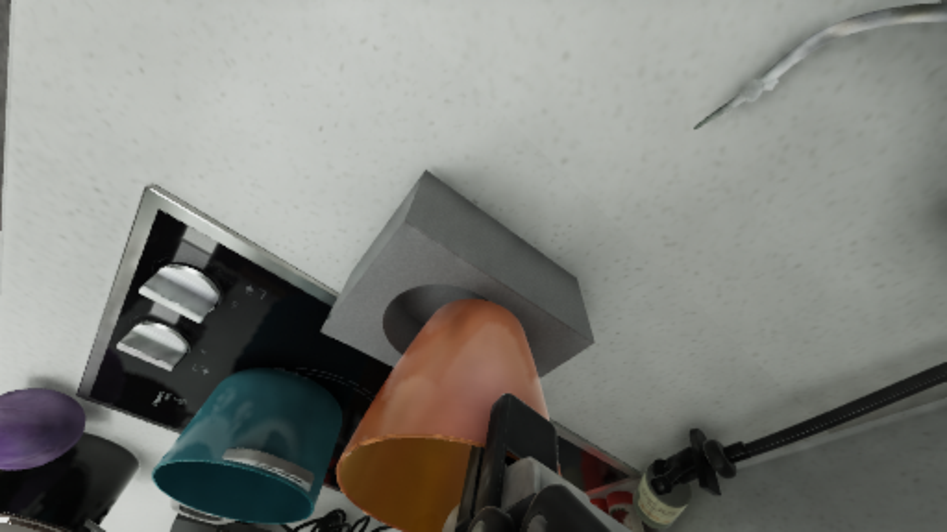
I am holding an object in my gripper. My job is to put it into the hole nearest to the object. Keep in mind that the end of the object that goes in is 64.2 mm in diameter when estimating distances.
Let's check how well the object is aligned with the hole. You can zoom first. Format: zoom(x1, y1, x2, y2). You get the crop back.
zoom(290, 112, 710, 532)
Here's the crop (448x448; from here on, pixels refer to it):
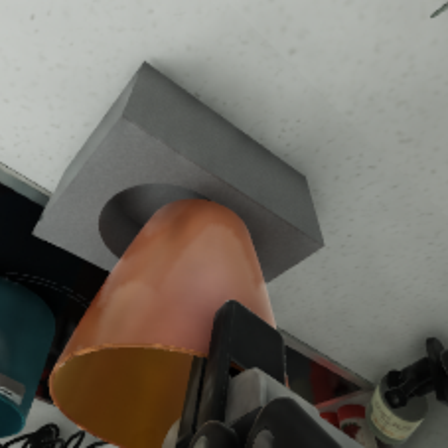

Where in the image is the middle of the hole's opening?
[164, 233]

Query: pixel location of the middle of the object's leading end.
[198, 237]

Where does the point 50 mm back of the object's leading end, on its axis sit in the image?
[182, 331]

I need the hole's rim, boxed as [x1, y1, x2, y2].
[98, 183, 229, 274]

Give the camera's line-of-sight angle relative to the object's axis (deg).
46°

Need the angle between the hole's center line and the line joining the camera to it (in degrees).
48°

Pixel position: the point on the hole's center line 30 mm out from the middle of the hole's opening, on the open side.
[155, 285]

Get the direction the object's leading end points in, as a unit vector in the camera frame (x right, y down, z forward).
[0.13, -0.57, 0.81]

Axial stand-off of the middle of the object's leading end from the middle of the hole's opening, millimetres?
2.5 mm

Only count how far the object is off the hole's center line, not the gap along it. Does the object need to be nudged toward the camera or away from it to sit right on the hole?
Away from it

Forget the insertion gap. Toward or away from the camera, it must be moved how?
Away from the camera

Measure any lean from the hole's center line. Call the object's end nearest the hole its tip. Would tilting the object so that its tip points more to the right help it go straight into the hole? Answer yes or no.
no

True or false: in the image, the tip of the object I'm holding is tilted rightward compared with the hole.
True

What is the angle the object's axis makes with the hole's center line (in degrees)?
5°
